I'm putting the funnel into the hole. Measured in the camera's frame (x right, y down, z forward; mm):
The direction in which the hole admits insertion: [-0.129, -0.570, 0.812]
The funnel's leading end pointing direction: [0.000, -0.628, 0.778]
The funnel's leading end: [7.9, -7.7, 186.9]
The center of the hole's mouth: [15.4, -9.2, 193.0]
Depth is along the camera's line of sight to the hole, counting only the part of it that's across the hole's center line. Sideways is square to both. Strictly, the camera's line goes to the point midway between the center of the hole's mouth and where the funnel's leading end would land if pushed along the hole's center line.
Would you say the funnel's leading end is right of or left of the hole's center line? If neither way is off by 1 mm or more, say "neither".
Left
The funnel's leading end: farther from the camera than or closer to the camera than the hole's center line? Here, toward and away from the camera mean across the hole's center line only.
Closer
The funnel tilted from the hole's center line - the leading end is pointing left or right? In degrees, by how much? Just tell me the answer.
Right, 8.2°
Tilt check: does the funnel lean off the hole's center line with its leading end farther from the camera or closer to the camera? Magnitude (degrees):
Closer, 1.5°
